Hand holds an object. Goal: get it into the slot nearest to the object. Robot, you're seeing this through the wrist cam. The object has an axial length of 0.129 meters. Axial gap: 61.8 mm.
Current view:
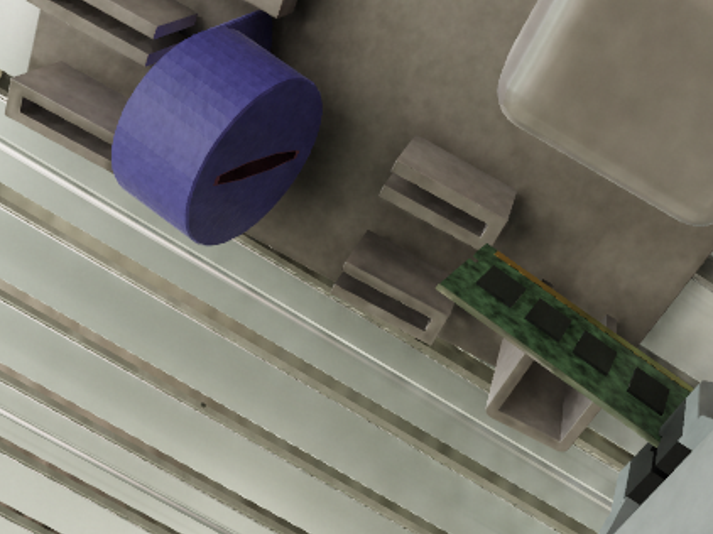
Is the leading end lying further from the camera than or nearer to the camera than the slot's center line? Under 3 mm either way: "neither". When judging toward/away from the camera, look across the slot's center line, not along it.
nearer
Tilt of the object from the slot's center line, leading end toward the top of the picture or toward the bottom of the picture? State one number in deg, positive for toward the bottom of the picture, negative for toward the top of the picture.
0
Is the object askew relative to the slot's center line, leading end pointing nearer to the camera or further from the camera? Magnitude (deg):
0°
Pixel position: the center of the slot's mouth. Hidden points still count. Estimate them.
[259, 166]
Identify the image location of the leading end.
[462, 263]
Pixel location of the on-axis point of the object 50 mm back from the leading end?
[639, 389]
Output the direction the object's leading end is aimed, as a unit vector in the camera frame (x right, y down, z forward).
[-0.81, -0.58, 0.11]
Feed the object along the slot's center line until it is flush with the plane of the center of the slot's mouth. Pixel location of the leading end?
[259, 119]
